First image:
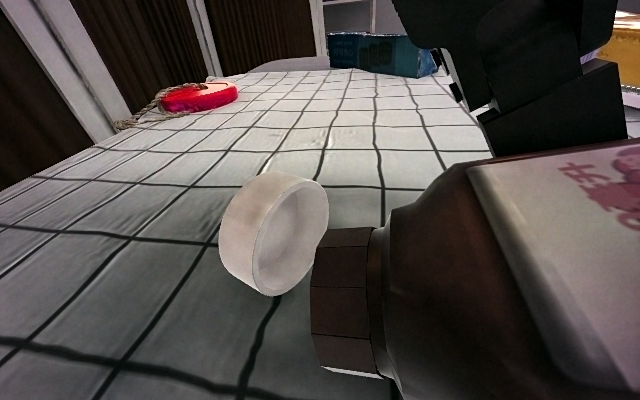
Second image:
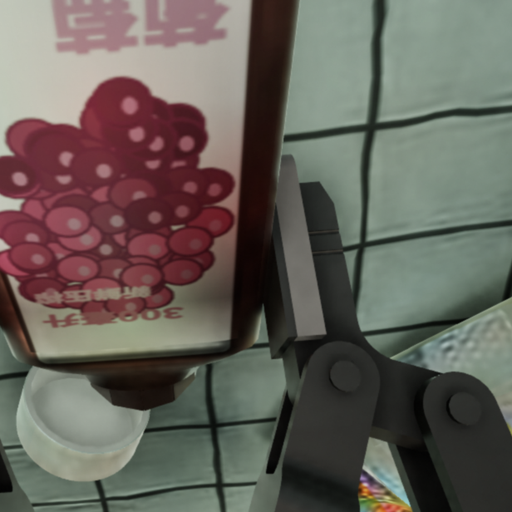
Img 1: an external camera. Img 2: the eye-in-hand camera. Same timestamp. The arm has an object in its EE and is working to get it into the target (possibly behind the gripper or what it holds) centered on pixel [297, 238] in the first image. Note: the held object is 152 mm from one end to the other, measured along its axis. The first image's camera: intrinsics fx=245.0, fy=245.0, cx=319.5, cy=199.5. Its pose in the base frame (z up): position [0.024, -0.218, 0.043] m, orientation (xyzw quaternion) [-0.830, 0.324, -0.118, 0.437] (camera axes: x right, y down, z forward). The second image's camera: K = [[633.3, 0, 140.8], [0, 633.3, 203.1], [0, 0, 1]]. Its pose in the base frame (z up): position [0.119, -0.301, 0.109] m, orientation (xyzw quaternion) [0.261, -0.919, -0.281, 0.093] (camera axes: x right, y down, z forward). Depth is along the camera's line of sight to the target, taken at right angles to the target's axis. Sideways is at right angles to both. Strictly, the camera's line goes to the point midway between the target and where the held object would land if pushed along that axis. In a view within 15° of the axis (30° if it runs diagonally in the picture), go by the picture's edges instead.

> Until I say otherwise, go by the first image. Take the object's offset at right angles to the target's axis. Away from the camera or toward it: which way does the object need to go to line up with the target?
away

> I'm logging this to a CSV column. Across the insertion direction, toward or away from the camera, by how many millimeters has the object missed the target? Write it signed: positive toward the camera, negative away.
5.6

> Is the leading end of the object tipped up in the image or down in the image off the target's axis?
Down

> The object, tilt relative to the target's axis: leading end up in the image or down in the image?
Down
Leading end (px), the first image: (334, 293)
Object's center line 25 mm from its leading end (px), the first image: (448, 297)
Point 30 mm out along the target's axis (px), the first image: (391, 278)
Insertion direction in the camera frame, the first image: [-0.83, -0.26, 0.49]
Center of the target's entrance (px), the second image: (88, 395)
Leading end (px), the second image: (141, 356)
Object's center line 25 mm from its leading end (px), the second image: (134, 304)
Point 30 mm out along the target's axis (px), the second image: (113, 323)
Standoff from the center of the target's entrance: 19.6 mm
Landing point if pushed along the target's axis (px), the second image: (123, 401)
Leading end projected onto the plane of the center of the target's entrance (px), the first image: (275, 262)

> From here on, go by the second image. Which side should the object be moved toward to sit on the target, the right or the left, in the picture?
left

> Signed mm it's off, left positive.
-10.2 mm
